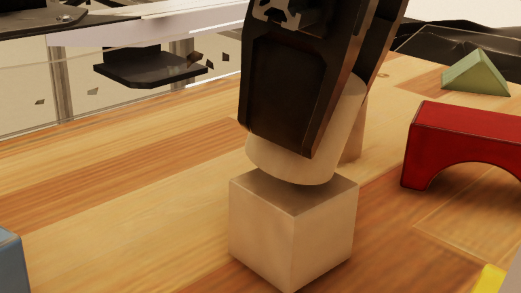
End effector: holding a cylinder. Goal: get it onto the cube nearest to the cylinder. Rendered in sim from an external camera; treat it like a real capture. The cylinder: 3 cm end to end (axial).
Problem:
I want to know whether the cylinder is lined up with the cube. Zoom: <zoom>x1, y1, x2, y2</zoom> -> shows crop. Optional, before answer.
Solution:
<zoom>200, 3, 490, 293</zoom>
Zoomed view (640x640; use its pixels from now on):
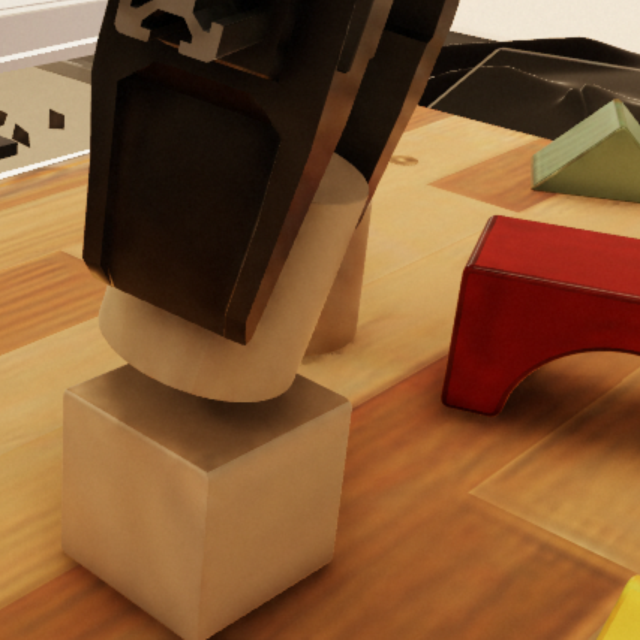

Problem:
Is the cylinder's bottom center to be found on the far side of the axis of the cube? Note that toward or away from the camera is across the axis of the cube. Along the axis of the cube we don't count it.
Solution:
Yes

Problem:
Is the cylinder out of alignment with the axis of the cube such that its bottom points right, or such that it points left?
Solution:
Left

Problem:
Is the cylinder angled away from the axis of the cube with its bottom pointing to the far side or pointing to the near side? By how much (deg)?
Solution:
0°

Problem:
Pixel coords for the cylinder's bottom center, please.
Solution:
[196, 345]

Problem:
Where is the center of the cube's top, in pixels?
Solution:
[207, 392]

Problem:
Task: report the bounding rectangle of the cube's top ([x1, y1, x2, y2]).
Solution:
[59, 326, 356, 474]

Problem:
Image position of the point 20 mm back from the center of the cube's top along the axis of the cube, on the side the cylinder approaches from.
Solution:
[216, 263]

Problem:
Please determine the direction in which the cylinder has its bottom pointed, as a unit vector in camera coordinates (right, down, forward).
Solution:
[-0.28, 0.85, 0.44]

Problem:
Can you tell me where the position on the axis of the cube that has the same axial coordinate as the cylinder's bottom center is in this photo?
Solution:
[210, 352]

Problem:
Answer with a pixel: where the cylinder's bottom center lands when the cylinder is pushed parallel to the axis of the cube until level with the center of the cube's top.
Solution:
[193, 385]
